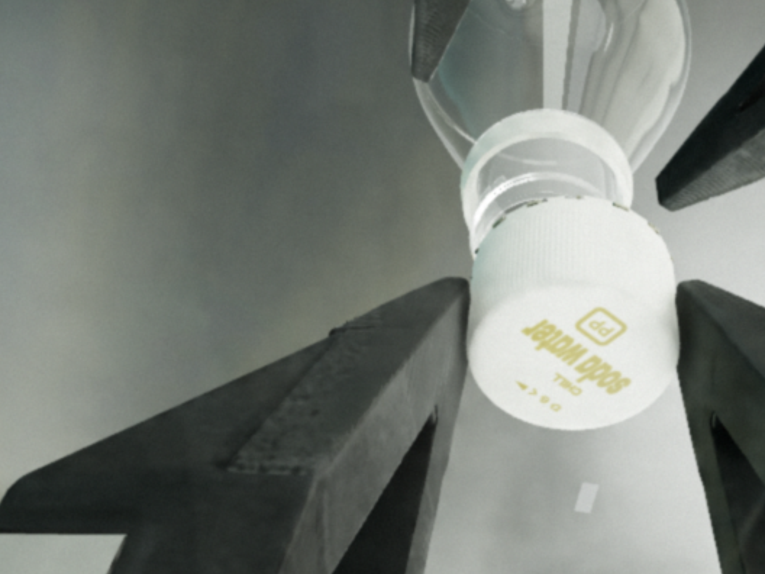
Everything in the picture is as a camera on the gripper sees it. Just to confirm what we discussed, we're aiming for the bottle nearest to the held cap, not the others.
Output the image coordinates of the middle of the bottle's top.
(545, 254)
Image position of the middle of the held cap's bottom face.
(572, 276)
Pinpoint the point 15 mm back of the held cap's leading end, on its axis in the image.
(572, 344)
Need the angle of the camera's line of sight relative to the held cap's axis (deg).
40°
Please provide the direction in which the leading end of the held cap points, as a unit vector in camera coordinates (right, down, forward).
[0.01, -0.62, 0.78]
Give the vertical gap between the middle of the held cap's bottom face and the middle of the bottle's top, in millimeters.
20 mm
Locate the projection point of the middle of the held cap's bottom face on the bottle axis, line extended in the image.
(543, 325)
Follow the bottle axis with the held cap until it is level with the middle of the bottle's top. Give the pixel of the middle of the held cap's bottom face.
(572, 207)
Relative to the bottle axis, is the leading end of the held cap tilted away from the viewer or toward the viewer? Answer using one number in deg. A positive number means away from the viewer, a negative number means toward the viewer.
-5
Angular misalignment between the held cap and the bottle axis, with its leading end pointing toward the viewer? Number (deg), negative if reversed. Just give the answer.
5
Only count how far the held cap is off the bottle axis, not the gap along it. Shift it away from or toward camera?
Away
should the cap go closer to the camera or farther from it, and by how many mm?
farther from the camera, 9 mm
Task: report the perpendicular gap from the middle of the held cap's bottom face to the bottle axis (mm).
10 mm
